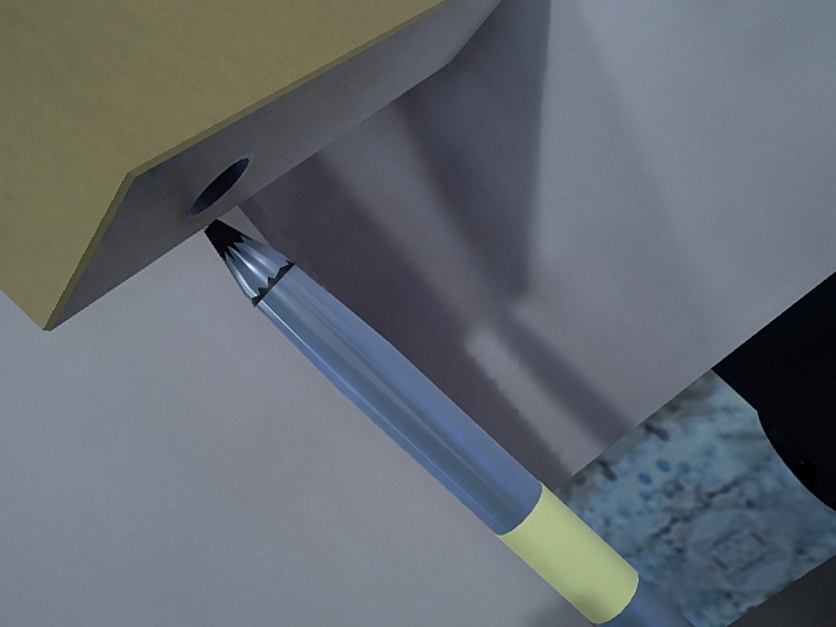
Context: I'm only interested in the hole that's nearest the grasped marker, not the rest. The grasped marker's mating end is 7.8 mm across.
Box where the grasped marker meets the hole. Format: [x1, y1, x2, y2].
[90, 160, 400, 470]
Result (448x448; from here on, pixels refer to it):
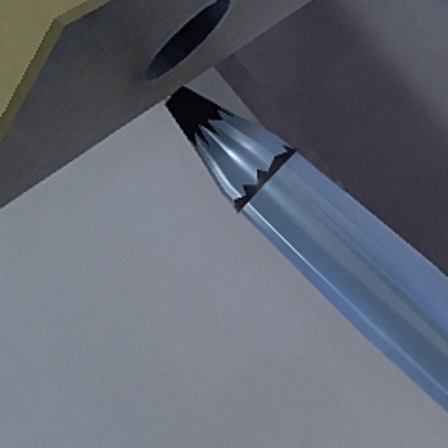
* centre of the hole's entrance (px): (187, 39)
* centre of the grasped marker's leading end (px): (174, 95)
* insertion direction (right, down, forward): [-0.70, -0.71, -0.05]
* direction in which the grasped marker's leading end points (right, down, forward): [-0.72, -0.68, -0.12]
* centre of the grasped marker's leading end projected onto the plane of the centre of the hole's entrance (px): (156, 77)

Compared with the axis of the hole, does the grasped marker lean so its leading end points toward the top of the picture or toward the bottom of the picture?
down

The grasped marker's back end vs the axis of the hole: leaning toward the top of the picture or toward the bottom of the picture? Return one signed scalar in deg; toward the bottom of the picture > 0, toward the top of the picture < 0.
-2

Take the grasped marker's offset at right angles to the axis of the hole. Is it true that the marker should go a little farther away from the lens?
No

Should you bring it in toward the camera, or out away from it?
In toward the camera

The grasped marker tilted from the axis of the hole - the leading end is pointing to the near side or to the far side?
near side

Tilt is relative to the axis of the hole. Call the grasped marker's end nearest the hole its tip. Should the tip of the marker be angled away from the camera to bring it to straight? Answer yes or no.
yes

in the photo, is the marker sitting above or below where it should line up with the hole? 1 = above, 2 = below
2

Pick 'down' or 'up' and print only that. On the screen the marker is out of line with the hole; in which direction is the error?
down
